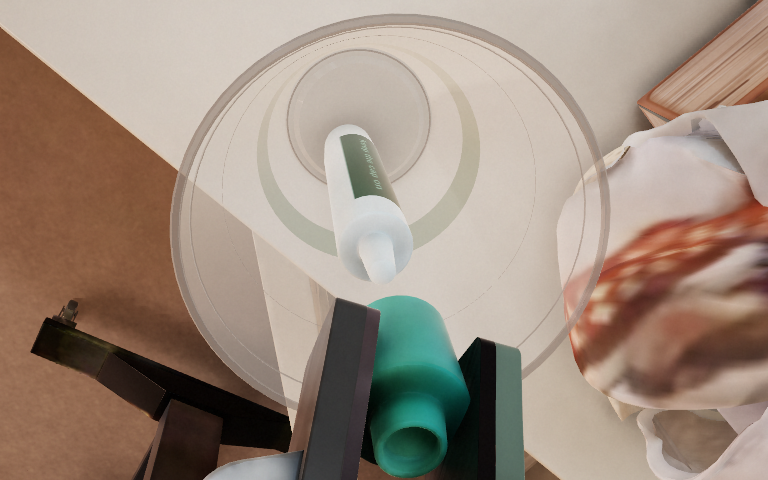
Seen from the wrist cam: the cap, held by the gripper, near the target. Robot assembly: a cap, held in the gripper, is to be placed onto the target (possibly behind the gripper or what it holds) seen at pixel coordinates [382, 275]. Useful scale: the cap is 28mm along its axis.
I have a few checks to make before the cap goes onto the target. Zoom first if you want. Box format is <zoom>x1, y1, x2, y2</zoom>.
<zoom>240, 140, 580, 480</zoom>
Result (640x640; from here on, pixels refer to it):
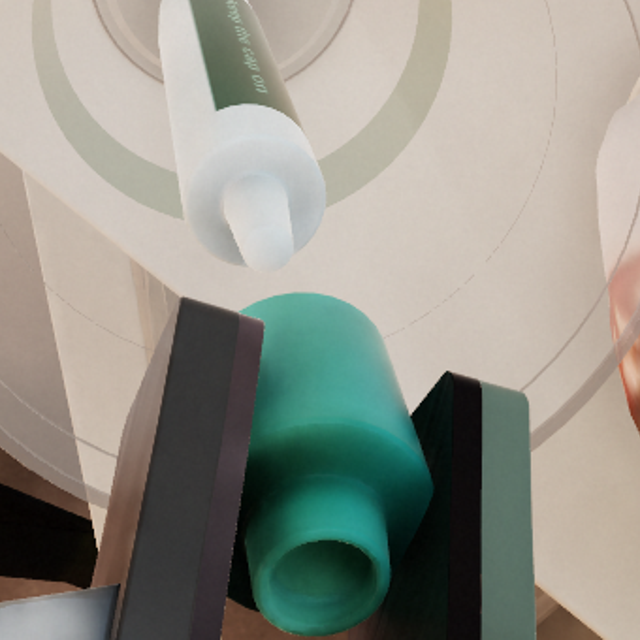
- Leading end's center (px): (290, 374)
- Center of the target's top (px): (268, 254)
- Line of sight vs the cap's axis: 34°
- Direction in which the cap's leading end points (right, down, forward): [-0.07, -0.44, 0.90]
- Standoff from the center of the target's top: 33.2 mm
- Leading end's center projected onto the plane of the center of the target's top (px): (257, 227)
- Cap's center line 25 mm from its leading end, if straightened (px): (329, 543)
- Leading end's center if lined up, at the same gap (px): (305, 407)

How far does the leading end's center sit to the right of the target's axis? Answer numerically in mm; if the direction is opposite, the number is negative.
-0.6

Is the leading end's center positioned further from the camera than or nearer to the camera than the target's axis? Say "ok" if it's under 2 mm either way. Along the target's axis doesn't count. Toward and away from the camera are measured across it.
Nearer

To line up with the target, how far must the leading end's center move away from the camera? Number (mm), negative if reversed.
3.7

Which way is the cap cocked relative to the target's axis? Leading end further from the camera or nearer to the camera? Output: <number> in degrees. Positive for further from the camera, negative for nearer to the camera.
-3

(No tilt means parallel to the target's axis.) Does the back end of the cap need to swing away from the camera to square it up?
No

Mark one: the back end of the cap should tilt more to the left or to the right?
right

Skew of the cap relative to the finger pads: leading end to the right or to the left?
Left
